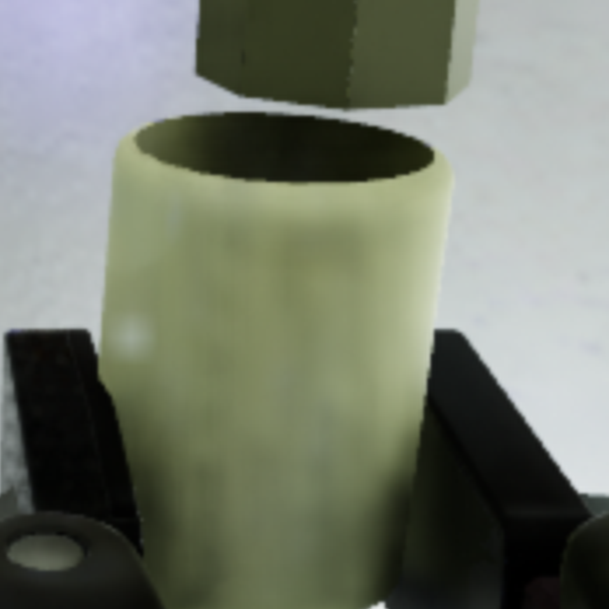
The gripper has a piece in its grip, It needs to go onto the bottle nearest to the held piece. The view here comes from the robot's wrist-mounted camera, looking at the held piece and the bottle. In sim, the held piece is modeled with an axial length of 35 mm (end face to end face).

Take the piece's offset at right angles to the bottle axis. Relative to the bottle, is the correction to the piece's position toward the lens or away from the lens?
Away from the lens
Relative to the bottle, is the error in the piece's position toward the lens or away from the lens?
Toward the lens
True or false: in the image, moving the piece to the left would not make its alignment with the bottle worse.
False
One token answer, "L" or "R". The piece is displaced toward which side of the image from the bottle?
L
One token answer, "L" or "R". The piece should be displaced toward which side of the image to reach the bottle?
R
